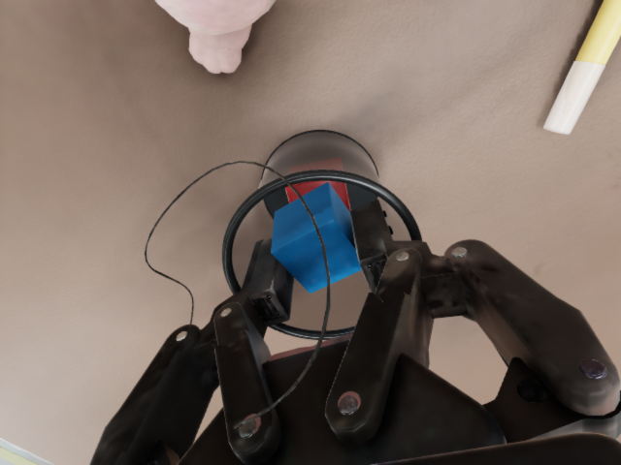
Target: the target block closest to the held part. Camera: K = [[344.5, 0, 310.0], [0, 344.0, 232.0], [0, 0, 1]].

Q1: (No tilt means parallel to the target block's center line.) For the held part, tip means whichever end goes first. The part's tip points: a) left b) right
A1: a
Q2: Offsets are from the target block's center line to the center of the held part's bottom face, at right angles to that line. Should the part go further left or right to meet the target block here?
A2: right
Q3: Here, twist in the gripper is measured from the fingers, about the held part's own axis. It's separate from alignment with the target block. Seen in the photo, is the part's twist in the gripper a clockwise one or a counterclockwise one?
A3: It's a counterclockwise twist.
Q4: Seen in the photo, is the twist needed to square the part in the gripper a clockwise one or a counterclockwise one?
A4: It's a clockwise twist.
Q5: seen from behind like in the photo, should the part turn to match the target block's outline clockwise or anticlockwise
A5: clockwise
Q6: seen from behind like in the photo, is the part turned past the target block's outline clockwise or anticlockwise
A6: anticlockwise
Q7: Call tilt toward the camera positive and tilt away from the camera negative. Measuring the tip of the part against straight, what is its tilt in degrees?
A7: +8.3°
